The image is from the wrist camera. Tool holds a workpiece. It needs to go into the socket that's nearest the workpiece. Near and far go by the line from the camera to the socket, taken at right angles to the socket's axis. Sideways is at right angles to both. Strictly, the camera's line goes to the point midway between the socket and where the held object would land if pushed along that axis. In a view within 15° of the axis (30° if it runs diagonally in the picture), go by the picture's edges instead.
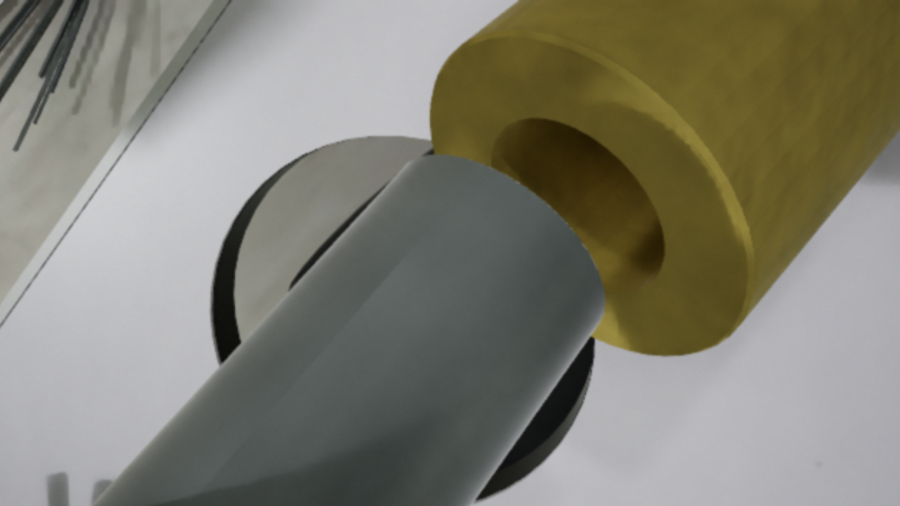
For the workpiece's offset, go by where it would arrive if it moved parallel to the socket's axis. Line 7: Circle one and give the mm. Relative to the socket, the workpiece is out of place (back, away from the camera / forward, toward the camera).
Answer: Forward, toward the camera, 12.2 mm
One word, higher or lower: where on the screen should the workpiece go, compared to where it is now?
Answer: lower
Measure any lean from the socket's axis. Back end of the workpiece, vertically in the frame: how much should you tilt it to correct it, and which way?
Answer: 7°, up
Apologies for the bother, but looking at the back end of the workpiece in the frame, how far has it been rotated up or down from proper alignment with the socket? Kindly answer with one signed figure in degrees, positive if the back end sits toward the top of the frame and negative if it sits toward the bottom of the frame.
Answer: -7°
